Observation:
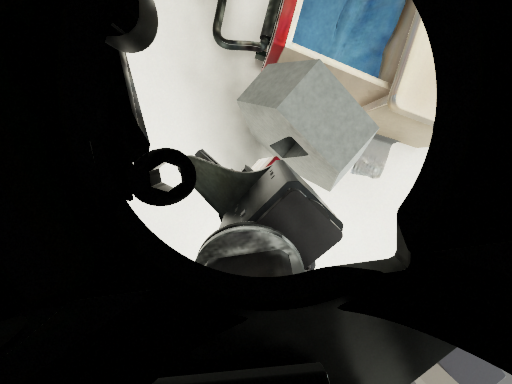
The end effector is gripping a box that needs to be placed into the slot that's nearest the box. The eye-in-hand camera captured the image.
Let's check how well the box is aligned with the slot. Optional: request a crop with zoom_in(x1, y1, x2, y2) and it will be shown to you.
zoom_in(240, 100, 340, 200)
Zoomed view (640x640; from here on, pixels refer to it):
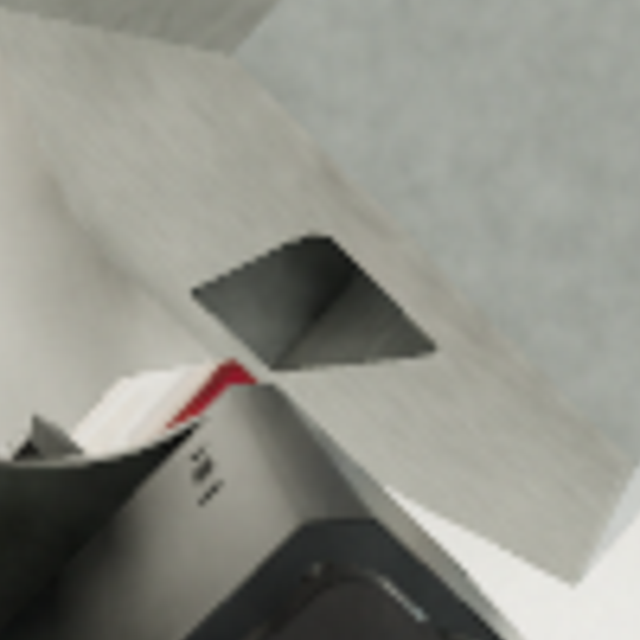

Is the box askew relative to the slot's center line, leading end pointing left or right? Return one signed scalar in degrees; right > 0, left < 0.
0

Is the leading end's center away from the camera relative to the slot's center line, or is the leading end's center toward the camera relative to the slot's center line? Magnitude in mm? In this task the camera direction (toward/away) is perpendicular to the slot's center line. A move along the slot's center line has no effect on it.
Hard to tell from this view: somewhere between 9.0 mm toward and 8.0 mm away. I'd look again from closer, or from another side.
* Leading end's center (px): [209, 403]
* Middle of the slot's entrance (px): [292, 316]
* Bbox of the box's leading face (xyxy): [125, 351, 330, 446]
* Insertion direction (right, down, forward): [0.66, -0.75, 0.00]
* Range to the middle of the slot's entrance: 20.2 cm
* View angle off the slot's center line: 76°
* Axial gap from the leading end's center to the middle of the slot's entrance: 19.3 mm
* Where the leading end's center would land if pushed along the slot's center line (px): [293, 307]
